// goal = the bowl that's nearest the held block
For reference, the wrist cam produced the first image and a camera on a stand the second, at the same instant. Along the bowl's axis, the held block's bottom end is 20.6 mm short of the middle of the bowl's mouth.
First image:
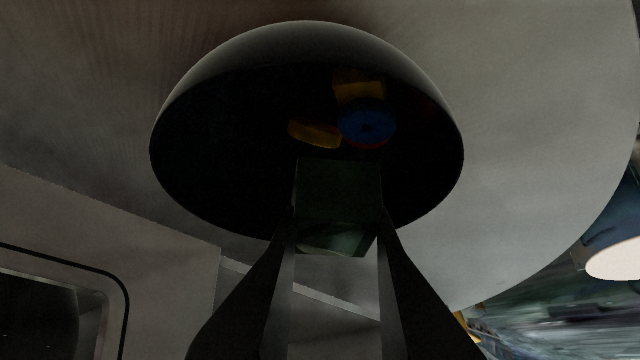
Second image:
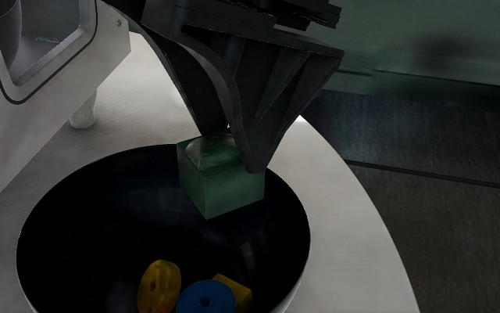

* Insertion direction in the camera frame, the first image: [0.00, -0.83, 0.56]
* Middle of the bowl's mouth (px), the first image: (307, 180)
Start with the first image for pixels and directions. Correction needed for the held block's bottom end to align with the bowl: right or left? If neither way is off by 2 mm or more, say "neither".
Left
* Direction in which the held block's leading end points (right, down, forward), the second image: [-0.02, 0.81, 0.59]
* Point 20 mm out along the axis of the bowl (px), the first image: (307, 211)
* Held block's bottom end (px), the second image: (221, 191)
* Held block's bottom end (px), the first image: (332, 182)
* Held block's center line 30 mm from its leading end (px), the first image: (332, 239)
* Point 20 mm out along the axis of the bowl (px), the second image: (166, 199)
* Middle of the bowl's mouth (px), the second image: (168, 224)
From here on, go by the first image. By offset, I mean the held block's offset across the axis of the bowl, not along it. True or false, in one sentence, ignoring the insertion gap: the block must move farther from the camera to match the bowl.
True, it must move farther from the camera.
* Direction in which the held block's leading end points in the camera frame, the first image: [0.01, -0.84, 0.54]
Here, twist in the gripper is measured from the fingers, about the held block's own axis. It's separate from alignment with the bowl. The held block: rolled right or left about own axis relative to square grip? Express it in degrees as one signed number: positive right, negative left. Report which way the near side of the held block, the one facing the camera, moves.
9.8
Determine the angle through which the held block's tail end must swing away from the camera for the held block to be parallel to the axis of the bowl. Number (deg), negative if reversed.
-1.0
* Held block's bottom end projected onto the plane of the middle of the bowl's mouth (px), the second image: (221, 216)
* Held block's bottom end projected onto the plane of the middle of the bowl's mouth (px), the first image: (331, 148)
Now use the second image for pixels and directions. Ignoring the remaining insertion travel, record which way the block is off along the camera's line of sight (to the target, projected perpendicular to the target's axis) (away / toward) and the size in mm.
Away, 4.2 mm
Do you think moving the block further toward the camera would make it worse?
No
